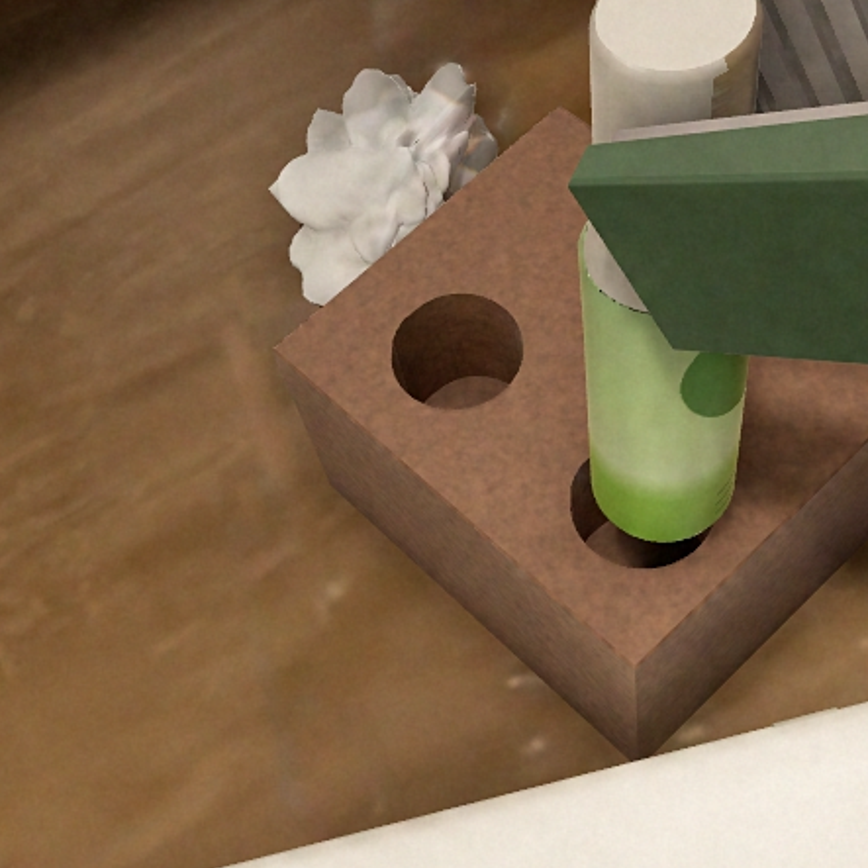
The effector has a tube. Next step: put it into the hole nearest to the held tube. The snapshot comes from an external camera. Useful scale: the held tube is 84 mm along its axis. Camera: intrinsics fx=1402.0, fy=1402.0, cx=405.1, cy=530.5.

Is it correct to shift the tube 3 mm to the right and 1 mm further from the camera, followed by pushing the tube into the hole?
Not yet. That move goes the wrong way. Shift the tube 3 mm to the left and 1 mm further from the camera. Then guide it straight in.
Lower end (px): (662, 483)
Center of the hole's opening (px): (642, 500)
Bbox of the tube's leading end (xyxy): [593, 423, 732, 545]
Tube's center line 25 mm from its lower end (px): (665, 388)
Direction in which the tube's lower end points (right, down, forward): [0.15, 0.43, 0.89]
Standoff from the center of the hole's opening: 7 mm
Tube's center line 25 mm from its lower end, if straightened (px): (662, 386)
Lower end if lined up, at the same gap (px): (642, 477)
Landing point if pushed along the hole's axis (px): (661, 506)
